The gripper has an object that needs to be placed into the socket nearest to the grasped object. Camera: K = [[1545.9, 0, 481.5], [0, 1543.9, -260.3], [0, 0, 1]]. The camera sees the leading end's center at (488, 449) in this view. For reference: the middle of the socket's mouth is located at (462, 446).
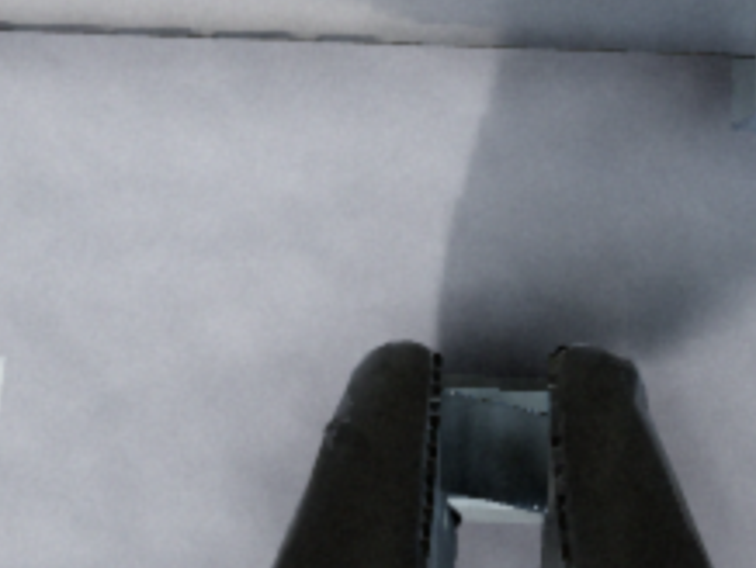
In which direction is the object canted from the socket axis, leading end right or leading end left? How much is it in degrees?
0°
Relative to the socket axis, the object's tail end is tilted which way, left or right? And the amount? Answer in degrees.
0°
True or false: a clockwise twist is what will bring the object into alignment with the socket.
False
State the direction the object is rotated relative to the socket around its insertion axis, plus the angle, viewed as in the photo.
clockwise, 10°
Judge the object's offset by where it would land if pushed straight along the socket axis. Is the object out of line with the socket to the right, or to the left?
right
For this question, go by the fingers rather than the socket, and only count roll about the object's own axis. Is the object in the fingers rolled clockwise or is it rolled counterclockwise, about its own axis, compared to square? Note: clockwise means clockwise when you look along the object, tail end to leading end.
clockwise
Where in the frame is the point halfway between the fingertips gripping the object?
(493, 412)
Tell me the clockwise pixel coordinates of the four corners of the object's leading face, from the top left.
(423, 384), (572, 419), (555, 515), (403, 479)
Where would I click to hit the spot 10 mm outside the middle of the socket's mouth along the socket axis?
(460, 454)
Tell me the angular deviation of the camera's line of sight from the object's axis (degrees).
2°
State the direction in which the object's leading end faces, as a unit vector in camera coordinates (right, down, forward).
[-0.01, 0.38, 0.92]
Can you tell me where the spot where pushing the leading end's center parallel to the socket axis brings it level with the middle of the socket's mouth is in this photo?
(488, 448)
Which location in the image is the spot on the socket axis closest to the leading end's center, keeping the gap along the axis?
(462, 447)
